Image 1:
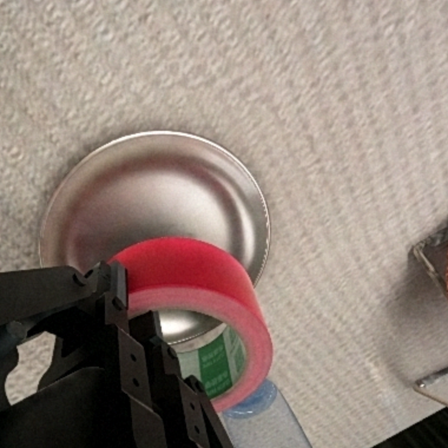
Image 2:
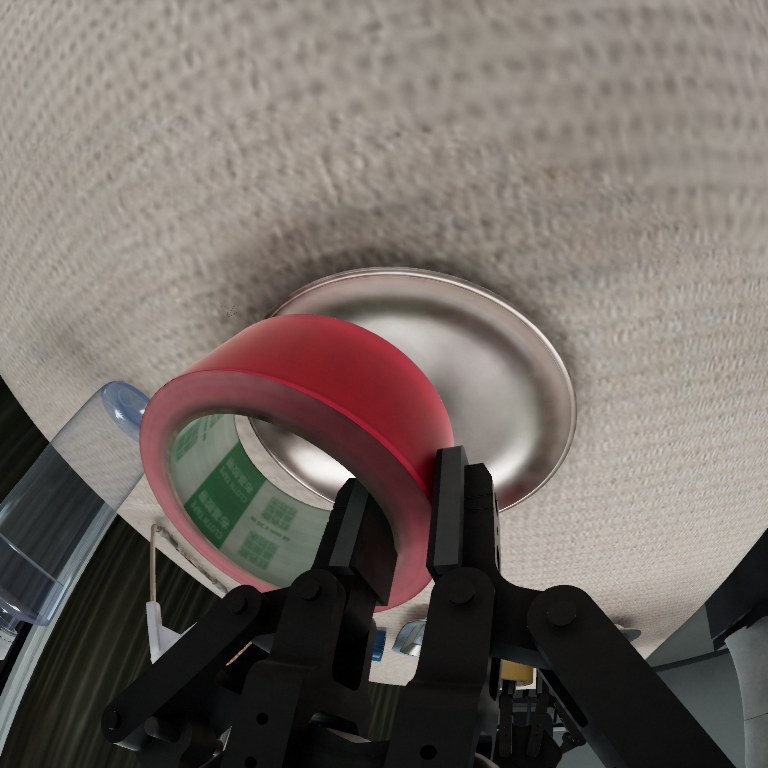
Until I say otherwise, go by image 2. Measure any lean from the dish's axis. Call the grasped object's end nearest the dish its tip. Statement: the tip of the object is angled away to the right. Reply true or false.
true
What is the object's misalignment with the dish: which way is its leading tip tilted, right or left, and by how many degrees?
Right, 4.4 degrees
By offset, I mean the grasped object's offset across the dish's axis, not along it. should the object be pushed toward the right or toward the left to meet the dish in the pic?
toward the right
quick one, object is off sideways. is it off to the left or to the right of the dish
to the left
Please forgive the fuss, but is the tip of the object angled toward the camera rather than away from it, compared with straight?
No
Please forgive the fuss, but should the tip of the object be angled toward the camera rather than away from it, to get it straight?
Yes
